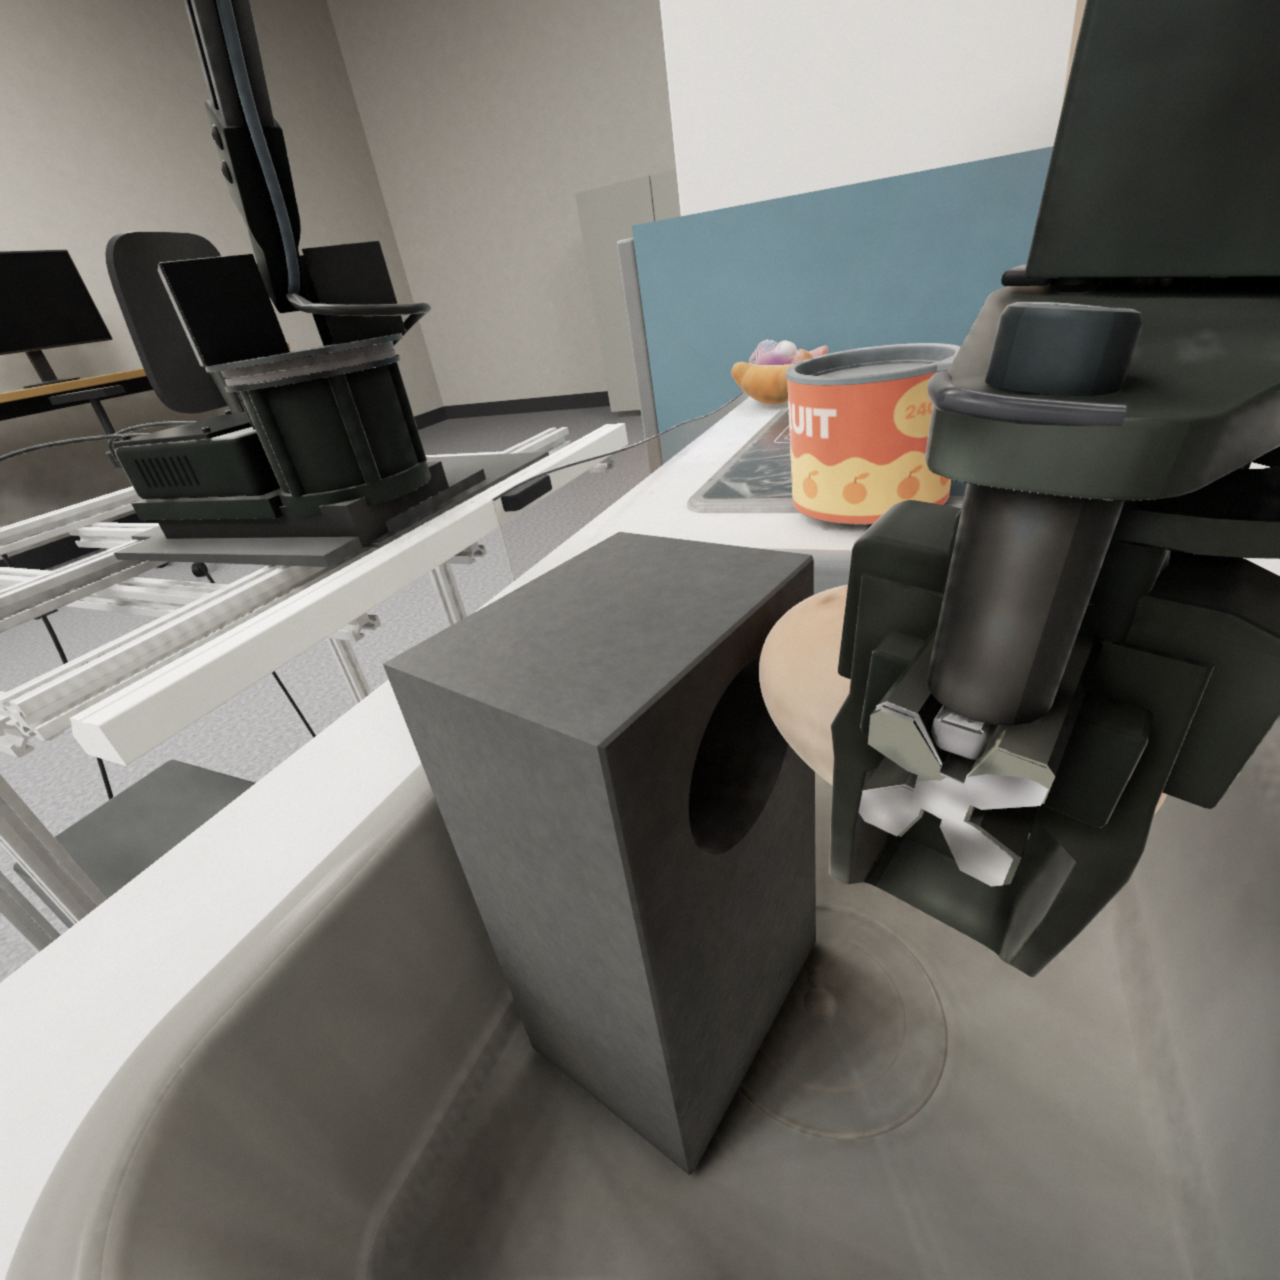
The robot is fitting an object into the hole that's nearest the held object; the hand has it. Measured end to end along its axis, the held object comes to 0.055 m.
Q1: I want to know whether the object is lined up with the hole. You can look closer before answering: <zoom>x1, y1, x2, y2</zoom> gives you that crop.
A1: <zoom>350, 310, 1100, 1060</zoom>
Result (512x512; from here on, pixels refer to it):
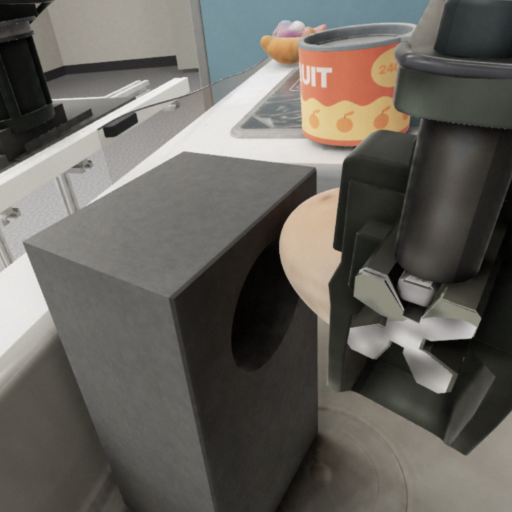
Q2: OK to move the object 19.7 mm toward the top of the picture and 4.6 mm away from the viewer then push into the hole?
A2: Not yet. That move goes the wrong way. Tilt the object's tail end 8 deg toward the top of the picture, pivoting on its leading end. Shift the object 19.7 mm toward the bottom of the picture and 4.6 mm away from the viewer. Then guide it straight in.
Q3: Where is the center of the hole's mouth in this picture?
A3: (271, 303)
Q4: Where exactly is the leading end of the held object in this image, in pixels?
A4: (287, 227)
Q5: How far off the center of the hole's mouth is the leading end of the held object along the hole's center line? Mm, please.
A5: 1.1 mm
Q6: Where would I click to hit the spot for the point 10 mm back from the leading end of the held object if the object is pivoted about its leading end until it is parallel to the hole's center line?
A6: (325, 235)
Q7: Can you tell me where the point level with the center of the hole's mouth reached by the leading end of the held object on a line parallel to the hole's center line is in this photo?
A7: (283, 226)
